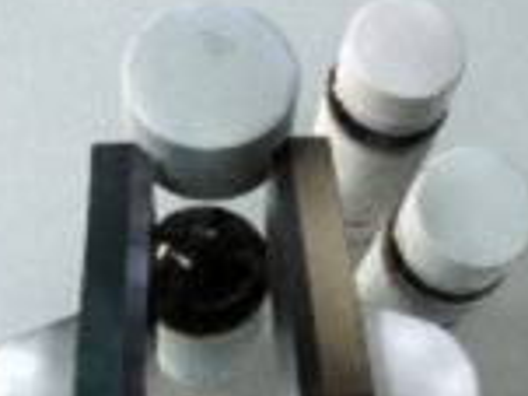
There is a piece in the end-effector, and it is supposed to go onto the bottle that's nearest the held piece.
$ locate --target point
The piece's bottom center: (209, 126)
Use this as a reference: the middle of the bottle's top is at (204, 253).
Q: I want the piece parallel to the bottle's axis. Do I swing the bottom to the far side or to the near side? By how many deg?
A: far side, 3.3°

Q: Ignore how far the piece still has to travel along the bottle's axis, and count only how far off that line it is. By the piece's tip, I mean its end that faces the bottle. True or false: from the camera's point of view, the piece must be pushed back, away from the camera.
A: False

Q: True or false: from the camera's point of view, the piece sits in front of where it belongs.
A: False

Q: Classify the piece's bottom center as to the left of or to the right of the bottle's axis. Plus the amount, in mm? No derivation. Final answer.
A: right, 0.6 mm

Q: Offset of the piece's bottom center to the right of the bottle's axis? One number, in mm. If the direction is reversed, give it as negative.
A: 0.6
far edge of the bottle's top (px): (204, 205)
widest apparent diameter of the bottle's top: 100 px
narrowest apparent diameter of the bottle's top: 95 px
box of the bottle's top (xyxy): [154, 206, 254, 302]
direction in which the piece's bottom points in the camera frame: [-0.03, 0.44, 0.90]
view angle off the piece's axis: 29.0°
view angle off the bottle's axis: 17.6°
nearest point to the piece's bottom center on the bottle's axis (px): (204, 177)
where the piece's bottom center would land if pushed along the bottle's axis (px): (208, 211)
